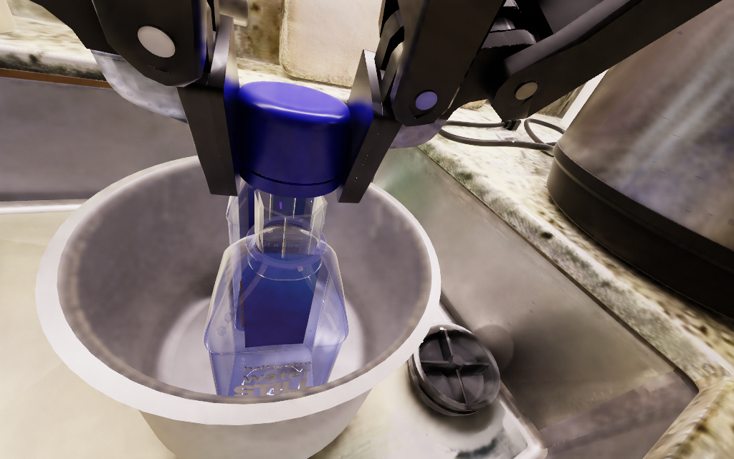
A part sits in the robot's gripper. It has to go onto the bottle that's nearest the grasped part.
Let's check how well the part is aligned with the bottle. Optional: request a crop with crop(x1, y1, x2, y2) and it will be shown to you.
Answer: crop(140, 60, 410, 330)
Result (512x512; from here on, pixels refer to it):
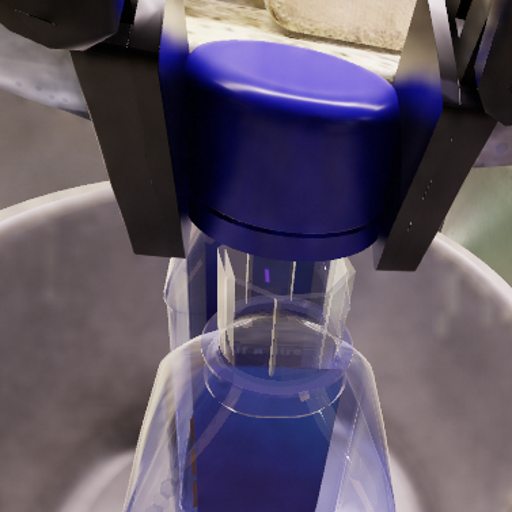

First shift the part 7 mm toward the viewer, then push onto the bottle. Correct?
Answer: No. That move goes the wrong way. Move the part 7 mm away from the viewer. Then push it straight on.
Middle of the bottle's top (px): (288, 259)
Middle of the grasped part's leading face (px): (288, 209)
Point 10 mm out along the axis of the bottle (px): (293, 214)
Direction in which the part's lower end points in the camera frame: [-0.23, 0.77, 0.59]
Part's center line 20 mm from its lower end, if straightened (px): (300, 86)
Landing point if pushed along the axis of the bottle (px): (282, 280)
